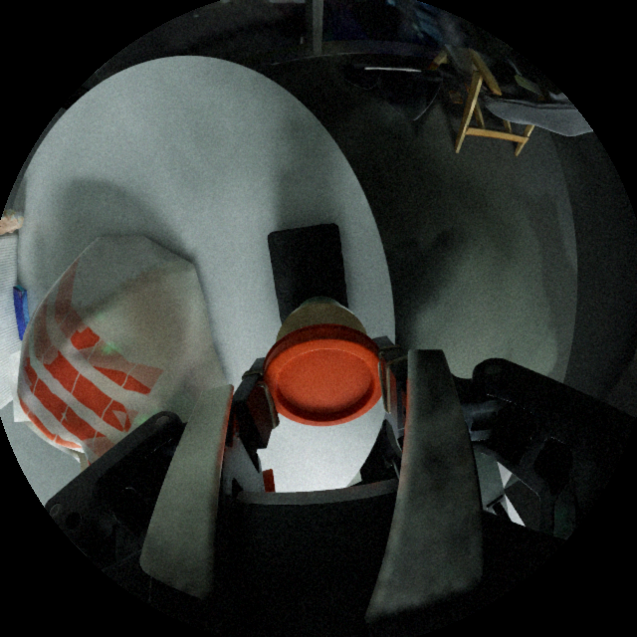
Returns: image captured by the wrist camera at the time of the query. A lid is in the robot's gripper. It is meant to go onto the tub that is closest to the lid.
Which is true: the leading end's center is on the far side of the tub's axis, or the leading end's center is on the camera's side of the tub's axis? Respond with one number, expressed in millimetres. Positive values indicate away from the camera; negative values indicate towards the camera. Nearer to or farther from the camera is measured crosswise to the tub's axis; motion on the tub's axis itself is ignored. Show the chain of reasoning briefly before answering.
Leading end at (324, 378), tub at (322, 350)
Gap along the axis ≈ 19.7 mm
Pushed straight on, it lands at (322, 358)
Its miss has a component of 7.8 px away from the camera
Scale that way ≈ 1.85 px/mm
Offset = 7.8 / 1.85 = 4.2 mm
Answer: +4.2

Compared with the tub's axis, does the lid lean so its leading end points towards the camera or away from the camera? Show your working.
If it were straight, the lid would be seen about 30° from end-on
It's seen about 42° from end-on
Its rear end leans 42 - 30 = 12° away from the camera, so its leading end points towards the camera
Answer: towards
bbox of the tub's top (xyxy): [275, 304, 368, 390]
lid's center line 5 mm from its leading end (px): (325, 386)
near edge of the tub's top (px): (318, 303)
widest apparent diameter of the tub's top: 93 px
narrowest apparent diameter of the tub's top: 86 px
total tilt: 12 degrees
